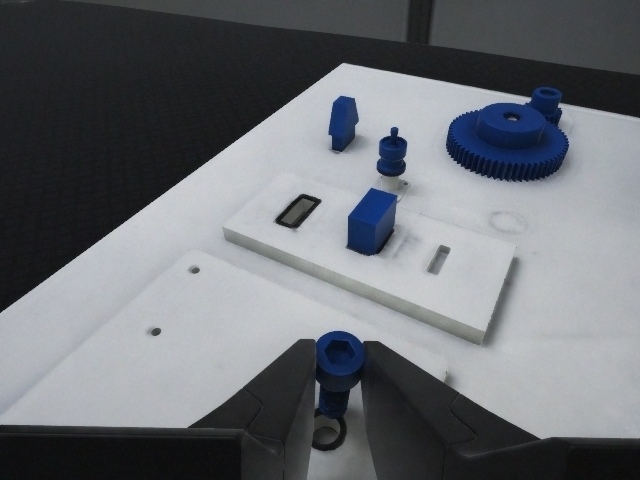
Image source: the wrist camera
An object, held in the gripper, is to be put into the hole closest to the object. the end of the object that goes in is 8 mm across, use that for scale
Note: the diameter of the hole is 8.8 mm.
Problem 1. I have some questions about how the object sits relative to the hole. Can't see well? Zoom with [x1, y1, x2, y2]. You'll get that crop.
[240, 330, 380, 470]
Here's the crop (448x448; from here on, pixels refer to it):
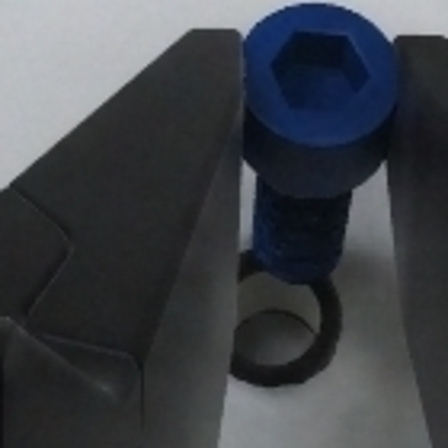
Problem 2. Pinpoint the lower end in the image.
(296, 243)
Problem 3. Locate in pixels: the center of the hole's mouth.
(271, 315)
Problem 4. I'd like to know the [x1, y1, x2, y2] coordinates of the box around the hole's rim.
[222, 267, 320, 365]
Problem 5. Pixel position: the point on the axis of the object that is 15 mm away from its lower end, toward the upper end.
(307, 157)
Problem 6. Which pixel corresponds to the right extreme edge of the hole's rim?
(321, 313)
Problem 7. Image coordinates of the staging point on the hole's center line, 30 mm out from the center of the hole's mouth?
(261, 139)
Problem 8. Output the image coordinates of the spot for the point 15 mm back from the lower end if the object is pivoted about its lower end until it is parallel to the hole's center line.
(294, 156)
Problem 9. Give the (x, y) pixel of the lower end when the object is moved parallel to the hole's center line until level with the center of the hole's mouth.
(297, 270)
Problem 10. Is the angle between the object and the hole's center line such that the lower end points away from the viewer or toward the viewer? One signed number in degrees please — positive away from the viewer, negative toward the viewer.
0.5
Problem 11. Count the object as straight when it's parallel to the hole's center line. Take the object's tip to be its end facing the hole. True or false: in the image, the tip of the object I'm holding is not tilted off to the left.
False
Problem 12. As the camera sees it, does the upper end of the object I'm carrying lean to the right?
Yes
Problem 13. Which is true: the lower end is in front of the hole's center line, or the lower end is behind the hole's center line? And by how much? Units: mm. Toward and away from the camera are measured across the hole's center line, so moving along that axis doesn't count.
4 mm behind
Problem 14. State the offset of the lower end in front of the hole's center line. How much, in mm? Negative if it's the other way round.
-4
